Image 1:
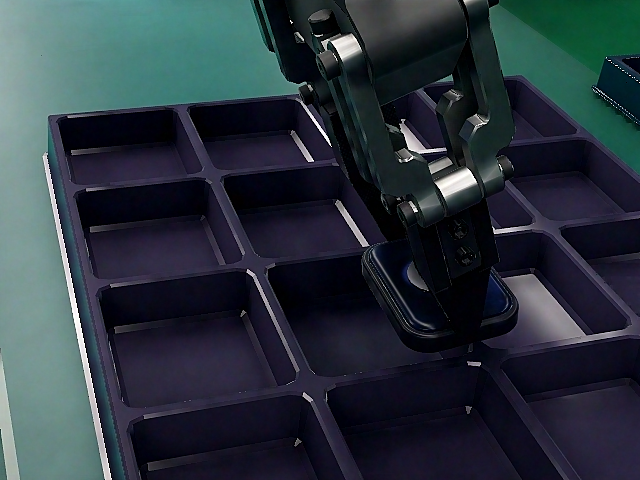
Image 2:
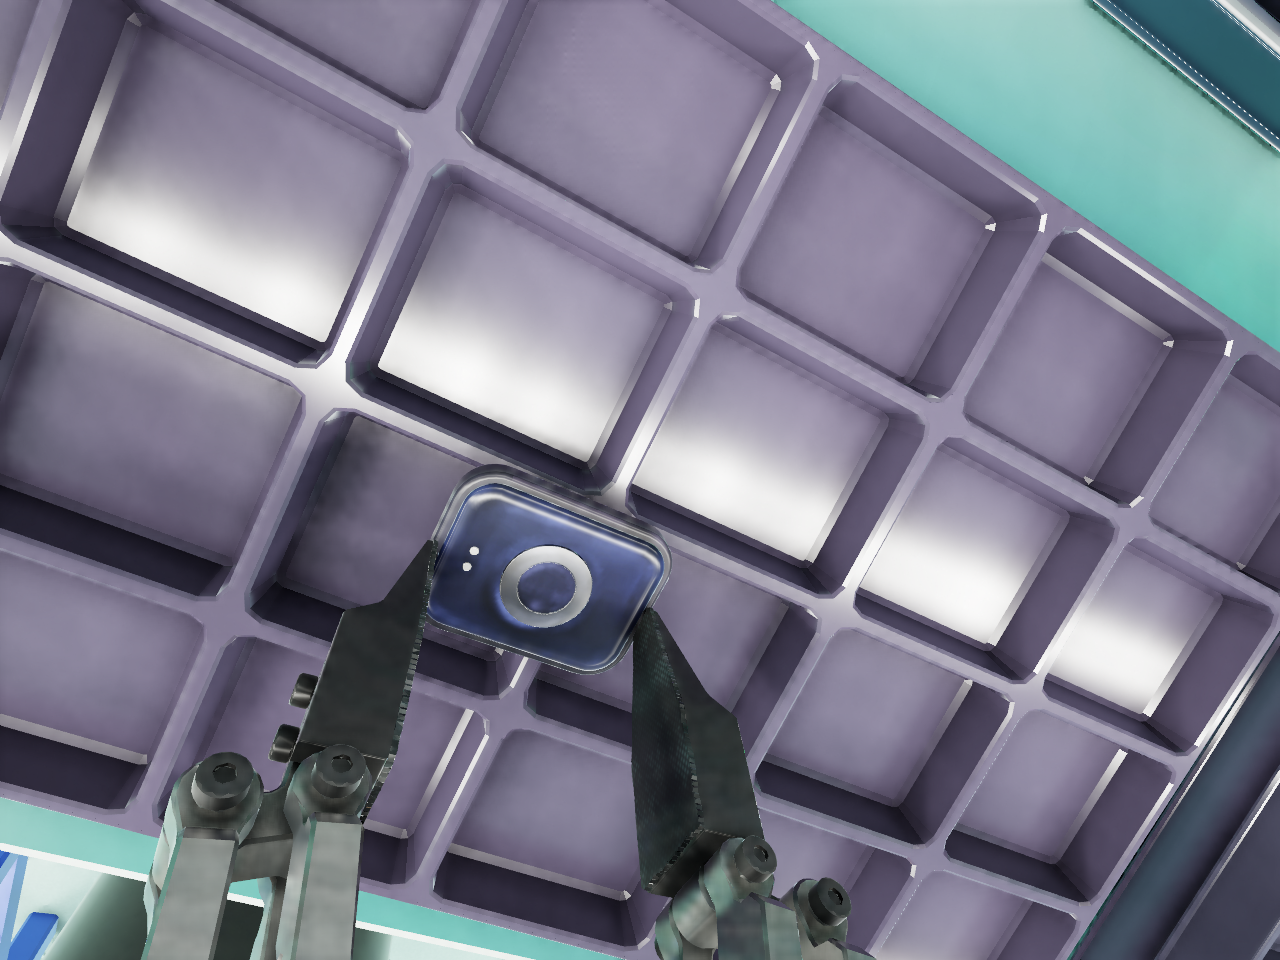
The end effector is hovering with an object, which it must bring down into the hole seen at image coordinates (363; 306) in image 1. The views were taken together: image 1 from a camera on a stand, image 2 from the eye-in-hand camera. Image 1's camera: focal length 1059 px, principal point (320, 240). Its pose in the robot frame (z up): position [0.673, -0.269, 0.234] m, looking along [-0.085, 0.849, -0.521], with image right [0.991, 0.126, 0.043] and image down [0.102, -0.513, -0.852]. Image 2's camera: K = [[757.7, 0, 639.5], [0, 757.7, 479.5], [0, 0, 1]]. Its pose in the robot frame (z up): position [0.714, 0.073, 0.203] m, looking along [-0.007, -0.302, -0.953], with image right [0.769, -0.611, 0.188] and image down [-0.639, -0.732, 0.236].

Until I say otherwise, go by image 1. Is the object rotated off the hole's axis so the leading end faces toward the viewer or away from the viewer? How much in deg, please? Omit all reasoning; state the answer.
5° away
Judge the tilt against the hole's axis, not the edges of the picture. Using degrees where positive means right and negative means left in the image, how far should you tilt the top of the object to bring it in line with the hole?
4°
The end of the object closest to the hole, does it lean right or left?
It leans right.
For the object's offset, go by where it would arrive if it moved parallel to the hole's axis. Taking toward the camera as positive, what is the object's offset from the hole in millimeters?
14.8 mm
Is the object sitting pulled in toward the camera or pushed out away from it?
Pulled in toward the camera, 14.8 mm.
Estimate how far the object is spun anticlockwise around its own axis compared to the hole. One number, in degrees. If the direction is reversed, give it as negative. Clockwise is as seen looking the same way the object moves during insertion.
1
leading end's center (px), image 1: (437, 297)
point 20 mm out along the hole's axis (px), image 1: (367, 258)
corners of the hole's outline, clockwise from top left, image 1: (260, 265), (403, 246), (478, 352), (314, 379)
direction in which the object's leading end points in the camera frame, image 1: [0.05, 0.81, 0.59]
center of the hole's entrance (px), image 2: (422, 563)
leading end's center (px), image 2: (543, 565)
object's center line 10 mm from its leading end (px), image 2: (546, 586)
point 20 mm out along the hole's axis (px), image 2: (414, 594)
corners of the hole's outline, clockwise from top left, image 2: (330, 399), (597, 516), (502, 705), (237, 613)
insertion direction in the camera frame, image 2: [-0.19, -0.24, 0.95]
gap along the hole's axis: 17.0 mm
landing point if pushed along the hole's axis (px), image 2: (538, 542)
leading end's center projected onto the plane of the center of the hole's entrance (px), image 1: (432, 339)
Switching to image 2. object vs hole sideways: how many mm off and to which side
27.9 mm, right
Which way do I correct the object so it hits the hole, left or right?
left
